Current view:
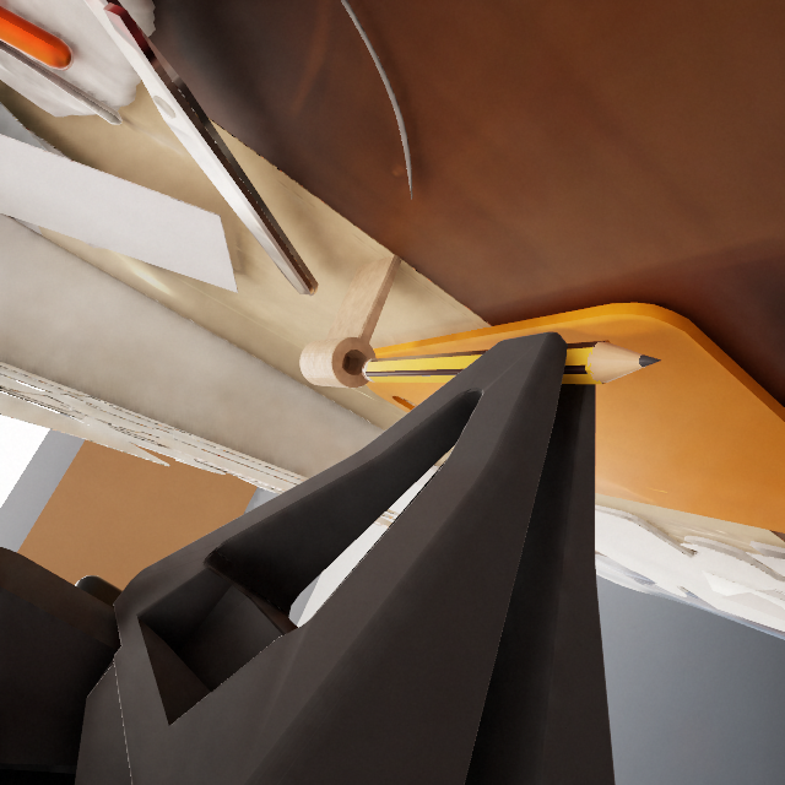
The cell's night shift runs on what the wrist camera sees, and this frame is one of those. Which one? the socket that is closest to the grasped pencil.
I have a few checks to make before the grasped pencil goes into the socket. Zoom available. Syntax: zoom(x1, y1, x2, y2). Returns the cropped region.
zoom(330, 320, 460, 450)
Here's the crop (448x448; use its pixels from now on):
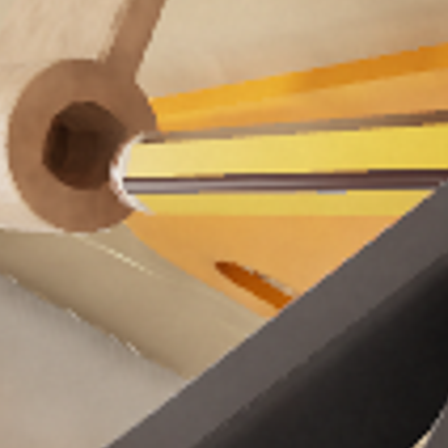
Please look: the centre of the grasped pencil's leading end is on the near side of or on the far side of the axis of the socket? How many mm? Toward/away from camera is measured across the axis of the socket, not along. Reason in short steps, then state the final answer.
Leading end at (140, 173), socket at (85, 146)
Gap along the axis ≈ 8.6 mm
Pushed straight in, it lands at (92, 172)
Its miss has a component of 7.5 px to the far side
Scale that way ≈ 10.08 px/mm
Offset = 7.5 / 10.08 = 0.7 mm
Answer: Far side, 0.7 mm
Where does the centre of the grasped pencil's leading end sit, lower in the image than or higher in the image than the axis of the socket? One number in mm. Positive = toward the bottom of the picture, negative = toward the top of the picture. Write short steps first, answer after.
Leading end at (140, 173), socket at (85, 146)
Gap along the axis ≈ 8.6 mm
Pushed straight in, it lands at (92, 172)
Its miss has a component of 26.0 px toward the bottom of the picture
Scale that way ≈ 11.38 px/mm
Offset = 26.0 / 11.38 = 2.3 mm
Answer: 2.3
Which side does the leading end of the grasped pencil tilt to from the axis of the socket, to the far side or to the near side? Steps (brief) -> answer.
If it were straight, the grasped pencil would be seen about 29° from end-on
It's seen about 25° from end-on
Its back end leans 29 - 25 = 4° to the near side, so its leading end points to the far side
Answer: Far side
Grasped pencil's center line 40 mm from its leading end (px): (397, 164)
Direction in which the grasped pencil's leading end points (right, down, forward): [-0.46, -0.02, 0.89]
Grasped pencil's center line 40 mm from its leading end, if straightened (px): (435, 178)
